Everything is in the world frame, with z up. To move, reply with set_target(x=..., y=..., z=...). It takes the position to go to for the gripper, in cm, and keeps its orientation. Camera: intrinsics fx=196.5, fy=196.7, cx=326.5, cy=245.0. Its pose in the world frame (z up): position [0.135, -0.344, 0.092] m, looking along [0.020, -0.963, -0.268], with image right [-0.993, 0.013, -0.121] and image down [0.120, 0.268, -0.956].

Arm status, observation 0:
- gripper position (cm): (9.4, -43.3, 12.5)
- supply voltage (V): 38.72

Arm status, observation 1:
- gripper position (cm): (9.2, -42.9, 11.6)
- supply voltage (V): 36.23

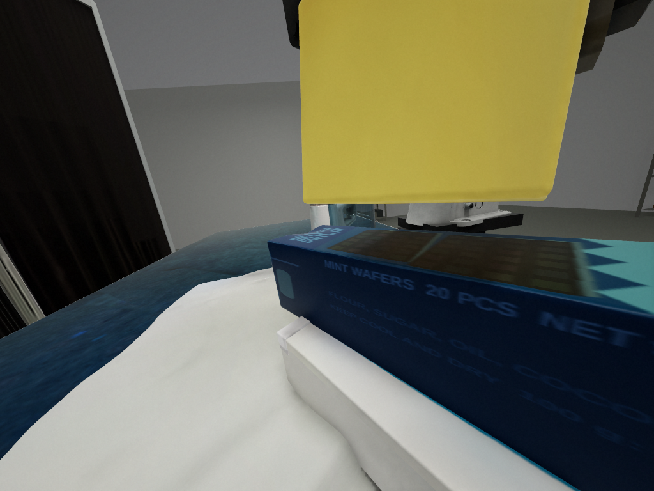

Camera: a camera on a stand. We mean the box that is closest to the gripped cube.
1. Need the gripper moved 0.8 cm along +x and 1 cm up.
set_target(x=10.0, y=-42.9, z=12.6)
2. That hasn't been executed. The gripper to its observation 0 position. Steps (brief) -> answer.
Now at (9.2, -42.9, 11.6)
Move by (0.2, -0.4, 0.9)
x: 9.2 + 0.2 = 9.4
y: -42.9 - 0.4 = -43.3
z: 11.6 + 0.9 = 12.5
Answer: set_target(x=9.4, y=-43.3, z=12.5)
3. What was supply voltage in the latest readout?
36.23 V
